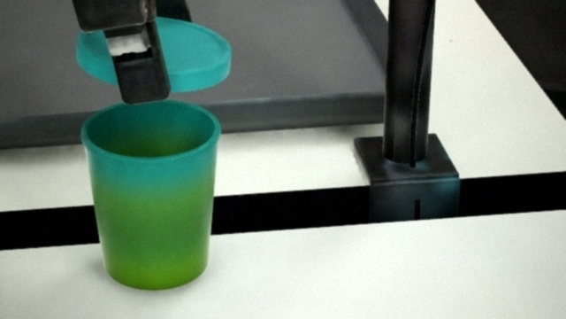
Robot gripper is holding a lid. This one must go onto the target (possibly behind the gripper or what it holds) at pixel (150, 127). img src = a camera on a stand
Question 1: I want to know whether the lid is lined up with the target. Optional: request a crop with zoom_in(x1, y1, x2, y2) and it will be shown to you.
zoom_in(20, 0, 270, 250)
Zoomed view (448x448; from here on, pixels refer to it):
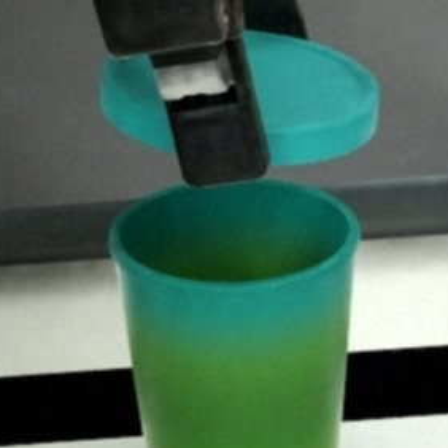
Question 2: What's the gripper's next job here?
Tilt the lid's top 6° left, pivoting on its lower end. Shift the lid 2 mm left and 4 mm closer to the camera. Then push it straight on.
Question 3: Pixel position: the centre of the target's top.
(234, 229)
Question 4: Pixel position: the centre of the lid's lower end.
(239, 111)
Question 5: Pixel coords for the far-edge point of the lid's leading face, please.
(236, 61)
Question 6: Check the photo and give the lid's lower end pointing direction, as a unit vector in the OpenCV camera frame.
[-0.11, 0.90, 0.42]
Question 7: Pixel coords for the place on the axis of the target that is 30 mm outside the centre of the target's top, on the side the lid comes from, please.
(230, 125)
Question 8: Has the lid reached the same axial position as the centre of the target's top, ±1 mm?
no
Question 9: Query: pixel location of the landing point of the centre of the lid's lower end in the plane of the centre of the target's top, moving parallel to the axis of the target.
(243, 222)
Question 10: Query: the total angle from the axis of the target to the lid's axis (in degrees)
6°
